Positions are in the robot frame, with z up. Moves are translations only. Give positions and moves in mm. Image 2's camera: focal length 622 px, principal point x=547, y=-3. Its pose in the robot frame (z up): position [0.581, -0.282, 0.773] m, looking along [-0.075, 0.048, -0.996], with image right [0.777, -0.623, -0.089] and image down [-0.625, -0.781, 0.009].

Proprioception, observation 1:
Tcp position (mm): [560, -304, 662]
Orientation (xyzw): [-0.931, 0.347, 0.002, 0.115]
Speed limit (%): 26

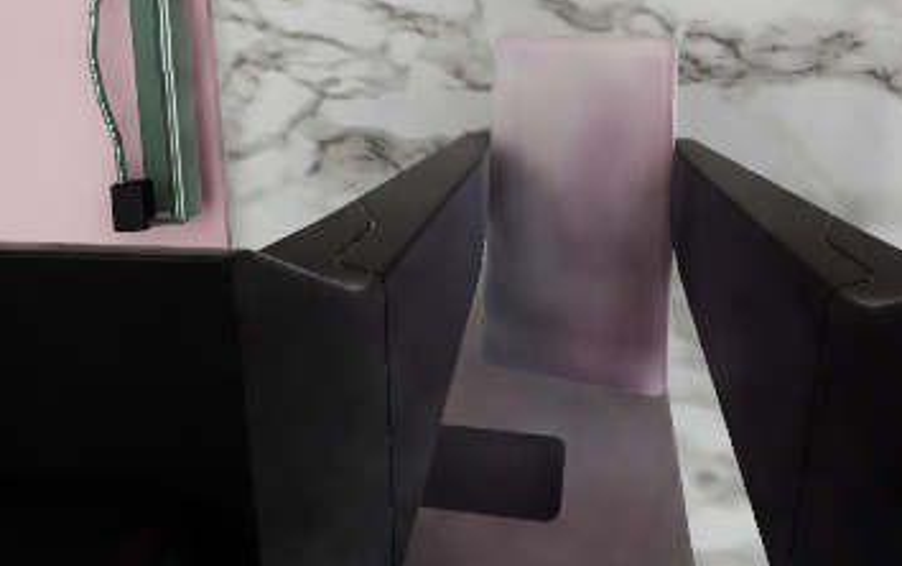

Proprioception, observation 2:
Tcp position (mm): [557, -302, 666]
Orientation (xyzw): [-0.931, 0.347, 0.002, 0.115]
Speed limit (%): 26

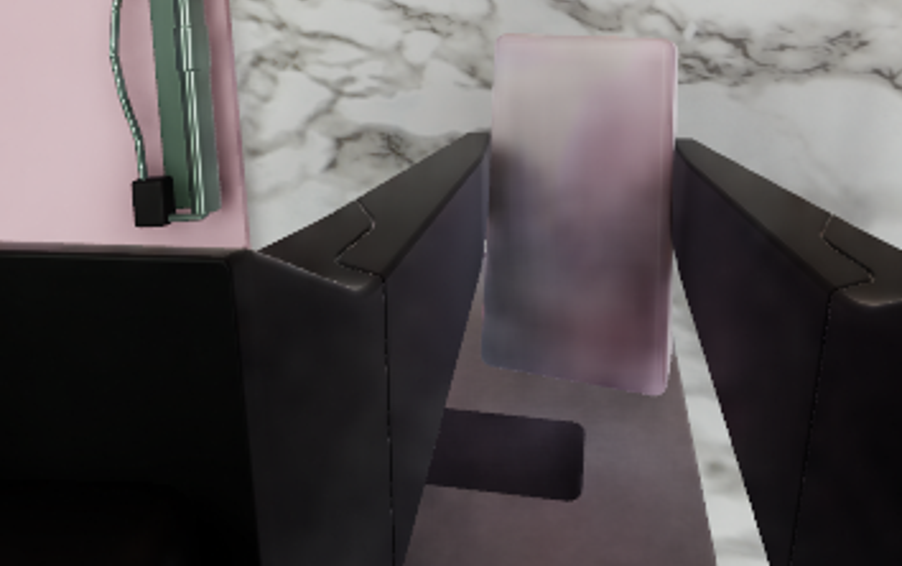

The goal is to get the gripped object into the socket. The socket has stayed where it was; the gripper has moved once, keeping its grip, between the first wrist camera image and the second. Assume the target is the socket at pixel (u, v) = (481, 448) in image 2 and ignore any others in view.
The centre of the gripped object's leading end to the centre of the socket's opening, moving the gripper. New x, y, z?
[539, -301, 671]

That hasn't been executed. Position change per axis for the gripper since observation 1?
[-3, 2, 4]

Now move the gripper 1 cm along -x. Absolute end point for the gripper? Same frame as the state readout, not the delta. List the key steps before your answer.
Now at [557, -302, 666]
Move by [-10, 0, 0]
x: 557 - 10 = 547
y: -302 + 0 = -302
z: 666 + 0 = 666
Final answer: [547, -302, 666]
